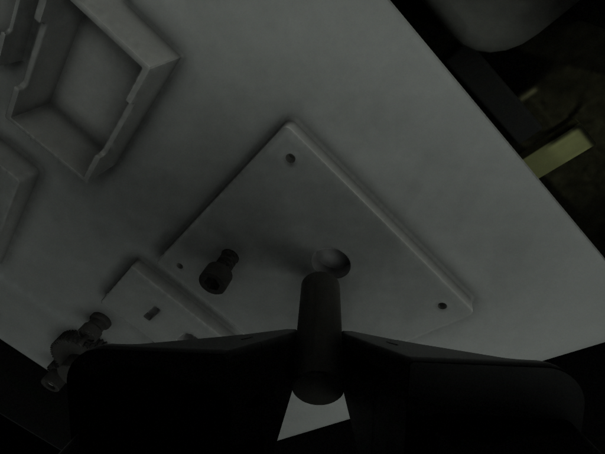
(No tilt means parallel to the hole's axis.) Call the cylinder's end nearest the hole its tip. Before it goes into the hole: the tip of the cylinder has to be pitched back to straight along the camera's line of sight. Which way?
Toward the lens
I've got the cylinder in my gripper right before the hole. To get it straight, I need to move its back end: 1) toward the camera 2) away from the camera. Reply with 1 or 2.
2
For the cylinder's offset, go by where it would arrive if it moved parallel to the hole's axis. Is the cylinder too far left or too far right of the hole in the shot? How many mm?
Left, 1.2 mm
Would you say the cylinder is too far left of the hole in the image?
Yes
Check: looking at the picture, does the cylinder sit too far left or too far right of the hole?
Too far left
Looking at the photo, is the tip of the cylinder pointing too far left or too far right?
It's pointing too far left.
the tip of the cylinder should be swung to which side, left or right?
right
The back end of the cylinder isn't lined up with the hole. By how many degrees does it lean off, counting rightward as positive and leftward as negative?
+11°
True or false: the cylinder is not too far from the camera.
False
